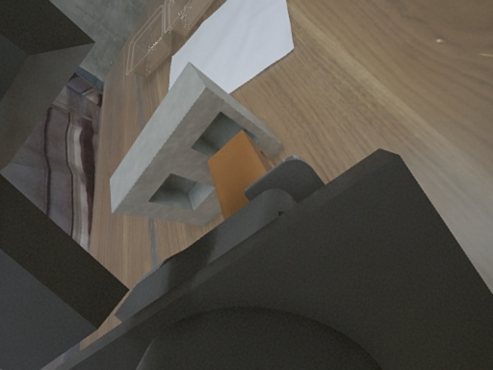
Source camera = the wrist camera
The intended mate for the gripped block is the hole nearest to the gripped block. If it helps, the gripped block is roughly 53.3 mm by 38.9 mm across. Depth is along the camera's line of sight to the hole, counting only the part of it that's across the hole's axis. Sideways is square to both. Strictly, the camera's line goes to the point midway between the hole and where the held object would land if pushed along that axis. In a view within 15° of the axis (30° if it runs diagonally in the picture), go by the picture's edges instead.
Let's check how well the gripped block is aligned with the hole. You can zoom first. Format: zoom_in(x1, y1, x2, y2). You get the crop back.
zoom_in(160, 110, 300, 250)
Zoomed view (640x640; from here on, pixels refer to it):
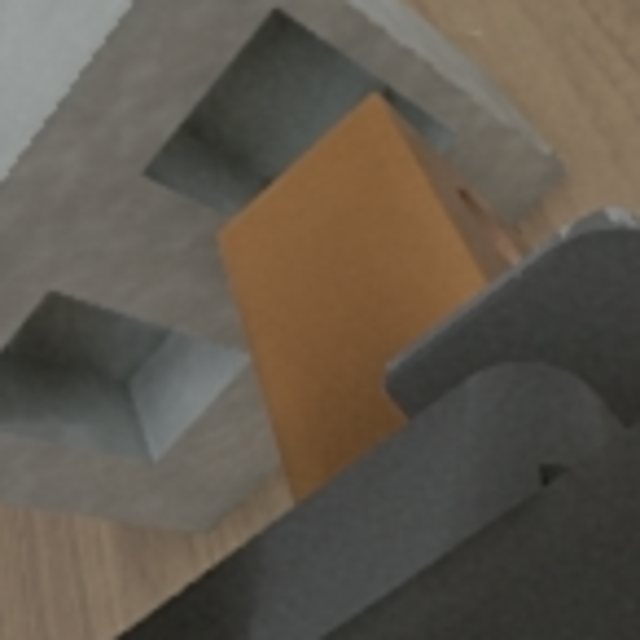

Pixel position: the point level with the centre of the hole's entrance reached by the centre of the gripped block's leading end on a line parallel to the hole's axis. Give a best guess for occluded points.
(343, 175)

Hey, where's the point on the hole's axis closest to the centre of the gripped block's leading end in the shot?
(349, 219)

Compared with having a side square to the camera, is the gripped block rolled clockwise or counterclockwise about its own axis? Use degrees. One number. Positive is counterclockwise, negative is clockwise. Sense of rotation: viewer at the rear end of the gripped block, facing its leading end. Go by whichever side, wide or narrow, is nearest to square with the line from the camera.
18

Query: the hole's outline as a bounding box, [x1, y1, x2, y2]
[140, 5, 458, 266]

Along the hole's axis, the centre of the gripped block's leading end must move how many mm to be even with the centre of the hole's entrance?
20 mm

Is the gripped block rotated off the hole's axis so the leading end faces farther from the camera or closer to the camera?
Farther

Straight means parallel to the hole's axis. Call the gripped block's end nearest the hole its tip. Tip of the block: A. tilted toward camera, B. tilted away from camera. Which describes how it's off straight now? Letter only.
B

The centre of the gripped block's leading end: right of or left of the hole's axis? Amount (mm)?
3 mm right

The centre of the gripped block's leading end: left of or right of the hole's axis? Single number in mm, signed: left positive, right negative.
-3

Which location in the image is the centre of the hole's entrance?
(310, 154)

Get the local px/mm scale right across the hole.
5.1

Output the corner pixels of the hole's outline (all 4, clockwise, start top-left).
(275, 5), (458, 135), (337, 266), (140, 175)

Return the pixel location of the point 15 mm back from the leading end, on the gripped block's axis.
(406, 288)

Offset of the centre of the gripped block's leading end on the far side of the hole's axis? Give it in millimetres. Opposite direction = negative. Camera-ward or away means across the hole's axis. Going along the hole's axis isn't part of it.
10

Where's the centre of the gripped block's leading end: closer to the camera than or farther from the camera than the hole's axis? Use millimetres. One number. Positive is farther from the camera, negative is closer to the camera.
10

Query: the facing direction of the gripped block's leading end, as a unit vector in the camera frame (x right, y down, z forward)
[-0.30, -0.66, 0.69]

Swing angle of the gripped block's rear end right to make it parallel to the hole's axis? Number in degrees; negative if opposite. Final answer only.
4

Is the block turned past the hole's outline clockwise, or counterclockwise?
clockwise
